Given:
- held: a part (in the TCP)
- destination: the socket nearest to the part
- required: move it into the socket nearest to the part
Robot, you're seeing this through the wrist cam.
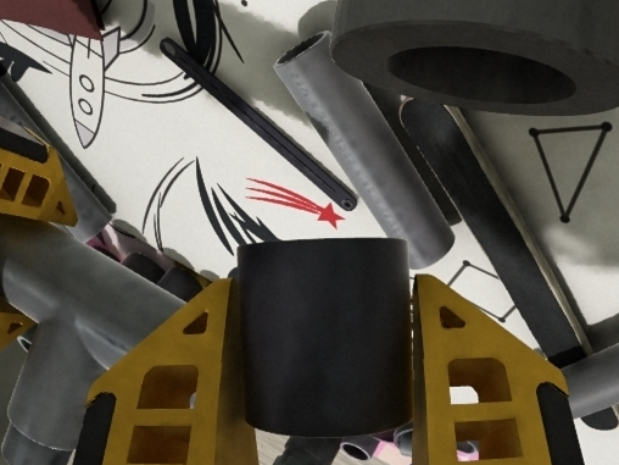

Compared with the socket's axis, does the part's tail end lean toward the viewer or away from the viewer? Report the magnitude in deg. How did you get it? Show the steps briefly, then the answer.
If it were straight, the part would be seen about 91° from end-on
It's seen about 87° from end-on
Its tail end leans 91 - 87 = 4° toward the viewer, so its leading end points away from the viewer
Answer: Toward, 4°

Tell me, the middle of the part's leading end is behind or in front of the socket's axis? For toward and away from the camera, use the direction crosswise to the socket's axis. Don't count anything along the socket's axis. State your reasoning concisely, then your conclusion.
Leading end at (322, 243), socket at (480, 78)
Gap along the axis ≈ 37.0 mm
Pushed straight in, it lands at (348, 63)
Its miss has a component of 4.2 px away from the viewer
Scale that way ≈ 1.3 px/mm
Offset = 4.2 / 1.3 = 3.2 mm
Answer: Behind

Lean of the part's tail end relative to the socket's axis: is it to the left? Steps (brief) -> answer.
Leading end at (322, 243)
30 mm back along its center line: (328, 392)
If it were straight, that would be at (301, 388)
The difference has a component of 27.5 px to the right
At about 4.91 px/mm, that's 27.5 / 4.91 = 5.6 mm
Its tail end leans asin(5.6 / 30) = 11° that way, so its leading end points to the left
Answer: No

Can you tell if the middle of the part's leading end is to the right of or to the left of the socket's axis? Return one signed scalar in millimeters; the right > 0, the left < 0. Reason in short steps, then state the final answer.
Leading end at (322, 243), socket at (480, 78)
Gap along the axis ≈ 37.0 mm
Pushed straight in, it lands at (348, 63)
Its miss has a component of 133.0 px to the left
Scale that way ≈ 5.0 px/mm
Offset = 133.0 / 5.0 = 26.6 mm
Answer: -26.6
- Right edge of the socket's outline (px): (572, 95)
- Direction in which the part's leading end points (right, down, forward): [-0.04, -1.00, 0.01]
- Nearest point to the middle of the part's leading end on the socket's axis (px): (456, 263)
